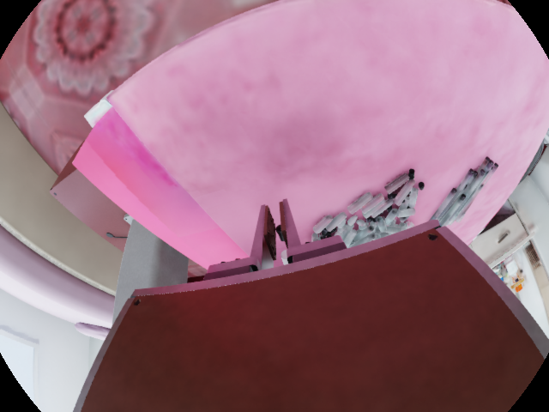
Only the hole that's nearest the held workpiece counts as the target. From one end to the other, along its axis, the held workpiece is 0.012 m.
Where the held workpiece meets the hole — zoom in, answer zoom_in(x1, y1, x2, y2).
zoom_in(230, 200, 330, 300)
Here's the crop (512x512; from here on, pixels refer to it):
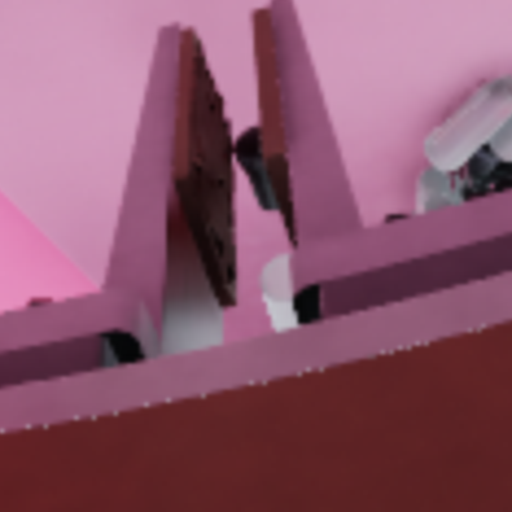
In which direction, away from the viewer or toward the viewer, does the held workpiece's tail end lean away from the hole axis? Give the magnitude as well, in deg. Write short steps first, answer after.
If it were straight, the held workpiece would be seen about 31° from end-on
It's seen about 54° from end-on
Its tail end leans 54 - 31 = 23° away from the viewer, so its leading end points toward the viewer
Answer: away, 23°
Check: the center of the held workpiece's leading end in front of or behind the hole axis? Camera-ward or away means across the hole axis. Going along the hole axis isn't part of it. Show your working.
Leading end at (278, 196), hole at (287, 278)
Gap along the axis ≈ 23.1 mm
Pushed straight in, it lands at (295, 262)
Its miss has a component of 13.7 px away from the viewer
Scale that way ≈ 5.02 px/mm
Offset = 13.7 / 5.02 = 2.7 mm
Answer: behind
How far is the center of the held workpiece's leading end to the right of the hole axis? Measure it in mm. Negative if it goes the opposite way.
2.2
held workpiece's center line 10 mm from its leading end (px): (261, 147)
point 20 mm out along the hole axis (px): (272, 224)
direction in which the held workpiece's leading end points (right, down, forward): [0.30, 0.84, 0.46]
